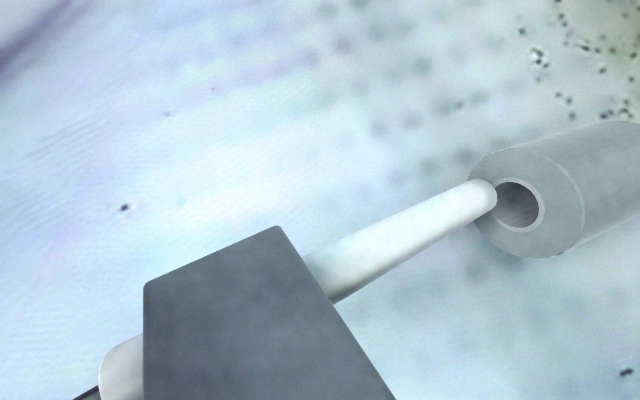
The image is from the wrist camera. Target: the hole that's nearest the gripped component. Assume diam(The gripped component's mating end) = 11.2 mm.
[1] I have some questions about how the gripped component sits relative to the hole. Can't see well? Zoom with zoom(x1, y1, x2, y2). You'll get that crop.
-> zoom(360, 80, 620, 340)
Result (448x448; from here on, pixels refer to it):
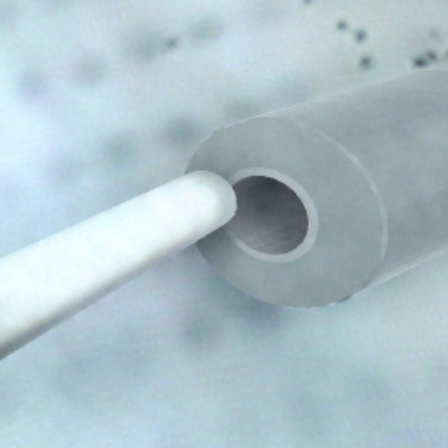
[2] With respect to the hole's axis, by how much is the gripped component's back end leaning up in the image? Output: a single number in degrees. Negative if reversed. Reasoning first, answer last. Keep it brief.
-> Leading end at (211, 195)
30 mm back along its center line: (77, 267)
If it were straight, that would be at (65, 245)
The difference has a component of 24.9 px down in the image
At about 6.82 px/mm, that's 24.9 / 6.82 = 3.7 mm
Its back end leans asin(3.7 / 30) = 7° that way, so its leading end points up in the image
Final answer: -7
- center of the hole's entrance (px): (262, 215)
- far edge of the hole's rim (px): (229, 226)
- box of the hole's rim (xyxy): [224, 175, 308, 254]
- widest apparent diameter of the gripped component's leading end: 62 px
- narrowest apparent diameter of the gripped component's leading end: 48 px
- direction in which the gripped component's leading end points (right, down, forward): [0.87, -0.37, 0.33]
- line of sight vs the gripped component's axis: 42°
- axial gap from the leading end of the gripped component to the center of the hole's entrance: 4.1 mm
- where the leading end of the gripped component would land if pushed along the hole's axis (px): (229, 189)
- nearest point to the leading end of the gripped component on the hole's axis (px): (245, 222)
